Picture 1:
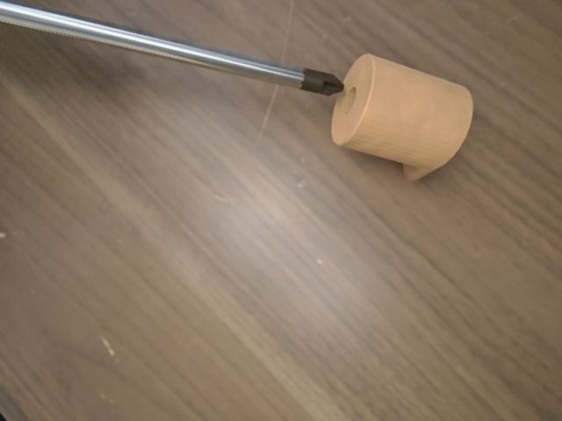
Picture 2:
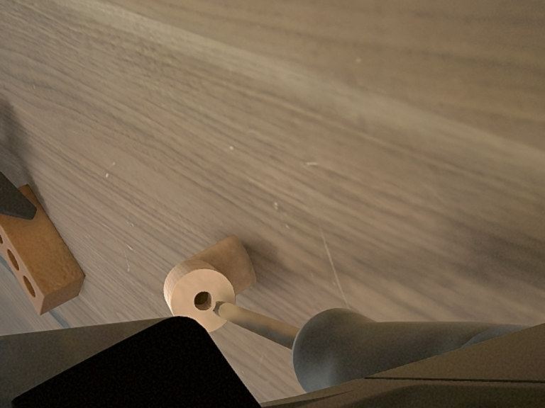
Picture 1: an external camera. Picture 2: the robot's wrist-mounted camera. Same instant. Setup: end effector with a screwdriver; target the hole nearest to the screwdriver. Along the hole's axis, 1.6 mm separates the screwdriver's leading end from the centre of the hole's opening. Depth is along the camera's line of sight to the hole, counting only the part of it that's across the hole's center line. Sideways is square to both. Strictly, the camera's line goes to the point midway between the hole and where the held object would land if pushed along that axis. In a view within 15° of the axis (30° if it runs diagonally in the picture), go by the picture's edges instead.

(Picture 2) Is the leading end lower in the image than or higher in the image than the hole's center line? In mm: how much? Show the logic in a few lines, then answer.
Leading end at (217, 307), hole at (203, 300)
Gap along the axis ≈ 1.6 mm
Pushed straight in, it lands at (216, 306)
Its miss has a component of 6.3 px toward the bottom of the picture
Scale that way ≈ 2.35 px/mm
Offset = 6.3 / 2.35 = 2.7 mm
=> Lower, 2.7 mm

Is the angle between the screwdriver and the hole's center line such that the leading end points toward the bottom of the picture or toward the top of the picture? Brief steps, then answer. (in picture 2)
Leading end at (217, 307)
50 mm back along its center line: (255, 322)
If it were straight, that would be at (242, 334)
The difference has a component of 11.1 px toward the top of the picture
At about 2.89 px/mm, that's 11.1 / 2.89 = 3.8 mm
Its back end leans asin(3.8 / 50) = 4° that way, so its leading end points toward the bottom of the picture
=> Down

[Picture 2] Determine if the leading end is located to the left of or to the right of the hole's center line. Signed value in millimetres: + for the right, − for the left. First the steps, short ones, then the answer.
Leading end at (217, 307), hole at (203, 300)
Gap along the axis ≈ 1.6 mm
Pushed straight in, it lands at (216, 306)
Its miss has a component of 13.3 px to the right
Scale that way ≈ 2.35 px/mm
Offset = 13.3 / 2.35 = 5.7 mm
=> 5.7
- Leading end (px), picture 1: (343, 88)
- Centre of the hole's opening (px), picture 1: (350, 100)
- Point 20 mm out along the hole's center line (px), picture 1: (288, 81)
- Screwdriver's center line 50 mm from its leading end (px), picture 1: (183, 51)
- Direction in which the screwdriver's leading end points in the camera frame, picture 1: [0.98, 0.18, 0.11]
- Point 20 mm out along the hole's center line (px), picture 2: (211, 310)
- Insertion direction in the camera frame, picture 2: [-0.26, -0.02, 0.96]
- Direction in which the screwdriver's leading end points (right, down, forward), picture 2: [-0.35, 0.05, 0.94]
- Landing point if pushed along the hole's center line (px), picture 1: (347, 89)

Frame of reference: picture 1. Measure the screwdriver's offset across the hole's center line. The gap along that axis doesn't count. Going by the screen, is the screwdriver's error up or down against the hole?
The error is up on the screen.

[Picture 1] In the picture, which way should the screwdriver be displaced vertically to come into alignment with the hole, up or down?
Down
